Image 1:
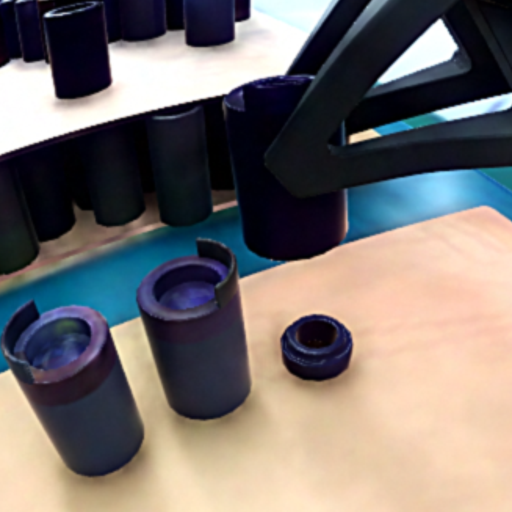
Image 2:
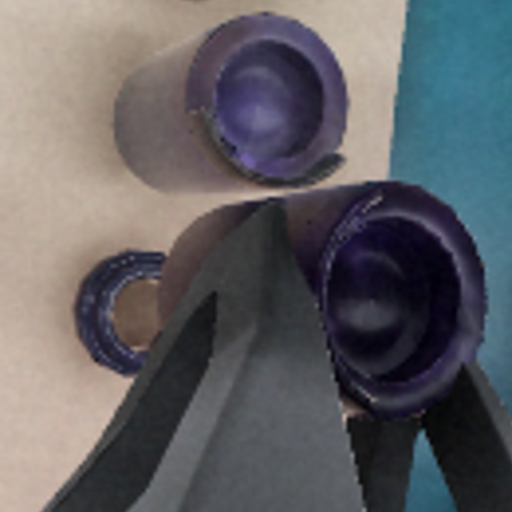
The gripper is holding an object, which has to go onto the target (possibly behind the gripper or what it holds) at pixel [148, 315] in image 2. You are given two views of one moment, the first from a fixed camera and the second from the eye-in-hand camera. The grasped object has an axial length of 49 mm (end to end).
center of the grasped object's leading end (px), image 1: (295, 232)
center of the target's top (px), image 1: (316, 333)
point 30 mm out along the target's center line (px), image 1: (316, 261)
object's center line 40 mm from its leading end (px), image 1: (283, 102)
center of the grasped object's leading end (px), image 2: (245, 299)
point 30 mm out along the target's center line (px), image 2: (204, 328)
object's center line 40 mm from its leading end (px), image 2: (381, 300)
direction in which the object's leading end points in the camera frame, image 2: [-0.47, -0.04, 0.88]
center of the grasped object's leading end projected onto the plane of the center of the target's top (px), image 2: (161, 287)
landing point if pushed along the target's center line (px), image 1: (299, 335)
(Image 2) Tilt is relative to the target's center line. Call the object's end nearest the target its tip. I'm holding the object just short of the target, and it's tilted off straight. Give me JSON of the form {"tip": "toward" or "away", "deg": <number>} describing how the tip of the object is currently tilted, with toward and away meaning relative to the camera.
{"tip": "toward", "deg": 2}
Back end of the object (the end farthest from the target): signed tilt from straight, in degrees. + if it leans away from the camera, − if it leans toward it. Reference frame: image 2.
2°
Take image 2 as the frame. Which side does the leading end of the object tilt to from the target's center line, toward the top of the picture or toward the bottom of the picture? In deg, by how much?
down, 4°
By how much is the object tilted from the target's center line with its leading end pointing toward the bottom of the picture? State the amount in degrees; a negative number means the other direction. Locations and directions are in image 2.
4
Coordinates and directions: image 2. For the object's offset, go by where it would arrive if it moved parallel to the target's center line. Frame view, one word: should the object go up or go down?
down
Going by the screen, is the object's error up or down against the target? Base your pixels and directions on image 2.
The error is up on the screen.
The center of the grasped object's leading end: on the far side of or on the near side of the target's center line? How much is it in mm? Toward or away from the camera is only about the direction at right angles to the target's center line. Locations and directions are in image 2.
far side, 2 mm
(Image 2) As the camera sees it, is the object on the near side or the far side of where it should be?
the far side
